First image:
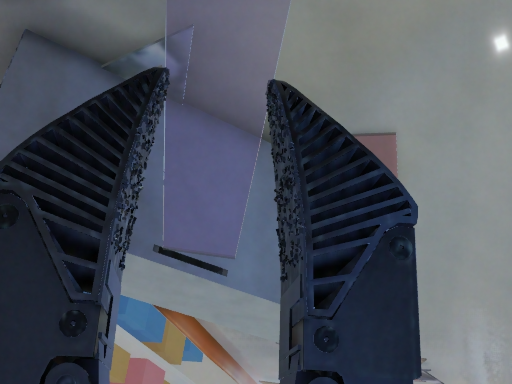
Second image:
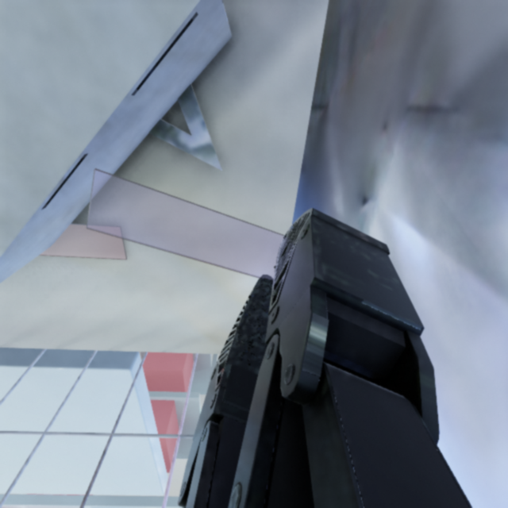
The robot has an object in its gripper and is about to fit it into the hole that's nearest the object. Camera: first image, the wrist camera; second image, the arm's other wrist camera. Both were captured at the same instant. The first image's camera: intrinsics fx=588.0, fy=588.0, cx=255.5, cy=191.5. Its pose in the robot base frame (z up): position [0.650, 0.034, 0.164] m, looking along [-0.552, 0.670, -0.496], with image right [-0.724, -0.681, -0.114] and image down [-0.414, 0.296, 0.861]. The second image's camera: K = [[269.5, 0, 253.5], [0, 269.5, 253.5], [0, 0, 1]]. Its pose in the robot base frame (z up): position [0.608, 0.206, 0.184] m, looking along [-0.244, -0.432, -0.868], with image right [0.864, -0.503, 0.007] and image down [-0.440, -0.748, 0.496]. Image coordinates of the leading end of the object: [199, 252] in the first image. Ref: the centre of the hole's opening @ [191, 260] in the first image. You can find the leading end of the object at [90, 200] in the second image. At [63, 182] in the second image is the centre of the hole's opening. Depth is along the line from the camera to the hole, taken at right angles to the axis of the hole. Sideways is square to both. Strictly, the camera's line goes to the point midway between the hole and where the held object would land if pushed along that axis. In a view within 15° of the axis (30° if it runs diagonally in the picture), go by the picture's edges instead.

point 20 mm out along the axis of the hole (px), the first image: [214, 245]
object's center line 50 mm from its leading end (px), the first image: [208, 175]
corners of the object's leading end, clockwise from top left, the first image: [163, 245], [235, 255], [234, 259], [162, 249]
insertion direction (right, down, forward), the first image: [-0.53, 0.37, 0.77]
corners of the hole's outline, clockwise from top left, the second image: [81, 158], [85, 157], [47, 204], [43, 206]
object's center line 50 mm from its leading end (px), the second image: [205, 236]
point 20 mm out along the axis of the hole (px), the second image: [106, 216]
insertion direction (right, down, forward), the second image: [-0.66, -0.65, -0.38]
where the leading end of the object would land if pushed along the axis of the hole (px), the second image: [65, 179]
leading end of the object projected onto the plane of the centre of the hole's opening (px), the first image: [186, 261]
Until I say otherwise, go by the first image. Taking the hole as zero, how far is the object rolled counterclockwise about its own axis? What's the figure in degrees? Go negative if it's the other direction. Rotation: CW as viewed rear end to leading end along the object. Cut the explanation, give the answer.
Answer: 0
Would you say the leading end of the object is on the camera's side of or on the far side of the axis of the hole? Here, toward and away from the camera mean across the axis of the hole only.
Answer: camera's side
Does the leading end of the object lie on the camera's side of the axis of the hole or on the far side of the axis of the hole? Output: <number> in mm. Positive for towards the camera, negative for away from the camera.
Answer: +2.0
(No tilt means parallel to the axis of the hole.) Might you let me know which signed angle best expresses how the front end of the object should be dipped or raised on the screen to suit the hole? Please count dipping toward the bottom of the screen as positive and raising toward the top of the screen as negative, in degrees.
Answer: -22°
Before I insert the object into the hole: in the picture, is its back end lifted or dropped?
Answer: Lifted
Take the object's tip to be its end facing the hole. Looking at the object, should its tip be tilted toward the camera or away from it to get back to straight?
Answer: toward
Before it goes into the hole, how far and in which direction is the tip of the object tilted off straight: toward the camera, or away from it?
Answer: 13° away from the camera
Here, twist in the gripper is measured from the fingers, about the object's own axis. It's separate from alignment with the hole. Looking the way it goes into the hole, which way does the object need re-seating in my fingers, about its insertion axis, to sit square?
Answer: Counterclockwise
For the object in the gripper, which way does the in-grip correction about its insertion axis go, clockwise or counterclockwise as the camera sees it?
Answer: counterclockwise
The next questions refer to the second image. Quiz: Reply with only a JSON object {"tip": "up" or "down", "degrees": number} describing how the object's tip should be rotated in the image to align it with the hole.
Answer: {"tip": "up", "degrees": 24}
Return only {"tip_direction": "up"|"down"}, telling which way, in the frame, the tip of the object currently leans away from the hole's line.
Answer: {"tip_direction": "down"}
